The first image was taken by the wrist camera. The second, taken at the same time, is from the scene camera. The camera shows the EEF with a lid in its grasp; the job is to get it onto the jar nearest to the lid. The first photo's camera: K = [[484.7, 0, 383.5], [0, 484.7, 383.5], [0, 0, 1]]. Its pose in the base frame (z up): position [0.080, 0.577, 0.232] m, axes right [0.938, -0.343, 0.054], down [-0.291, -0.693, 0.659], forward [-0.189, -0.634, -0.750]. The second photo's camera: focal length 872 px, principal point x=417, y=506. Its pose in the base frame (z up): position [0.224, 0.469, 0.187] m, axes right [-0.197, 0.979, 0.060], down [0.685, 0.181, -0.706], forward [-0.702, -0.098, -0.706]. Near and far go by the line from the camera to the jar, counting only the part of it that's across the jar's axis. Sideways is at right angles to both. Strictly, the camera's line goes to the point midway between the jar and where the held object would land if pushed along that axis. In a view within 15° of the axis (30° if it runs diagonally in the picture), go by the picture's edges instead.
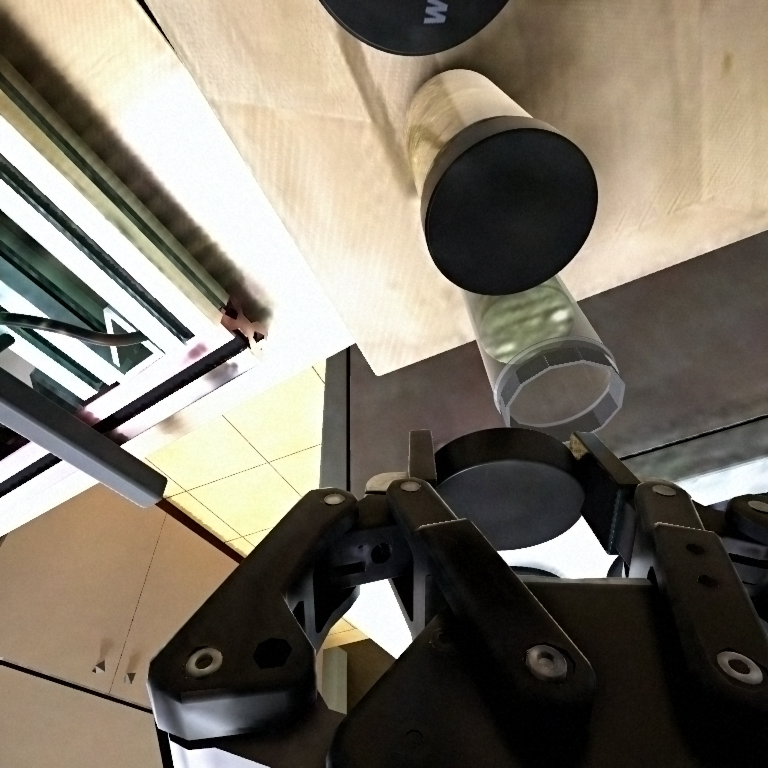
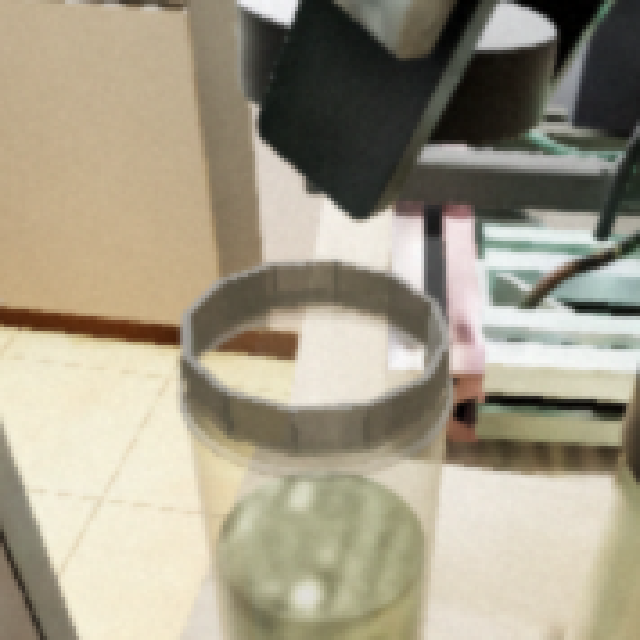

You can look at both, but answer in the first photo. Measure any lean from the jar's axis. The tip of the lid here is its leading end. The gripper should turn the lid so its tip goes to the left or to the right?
So the tip goes to the left.
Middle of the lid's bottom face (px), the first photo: x=498, y=478
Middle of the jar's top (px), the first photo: x=564, y=406
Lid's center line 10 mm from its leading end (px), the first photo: x=502, y=503
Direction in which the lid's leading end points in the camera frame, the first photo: [0.04, -0.67, 0.74]
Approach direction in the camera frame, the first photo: [-0.05, -0.66, 0.75]
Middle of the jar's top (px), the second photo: x=317, y=327
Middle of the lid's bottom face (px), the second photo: x=393, y=94
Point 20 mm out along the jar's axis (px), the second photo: x=314, y=211
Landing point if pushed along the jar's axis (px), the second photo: x=387, y=244
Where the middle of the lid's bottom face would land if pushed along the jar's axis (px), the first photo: x=481, y=420

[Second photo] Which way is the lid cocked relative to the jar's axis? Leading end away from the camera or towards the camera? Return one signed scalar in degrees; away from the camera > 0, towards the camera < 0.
-5

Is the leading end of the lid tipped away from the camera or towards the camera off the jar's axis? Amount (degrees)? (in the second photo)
Towards, 5°
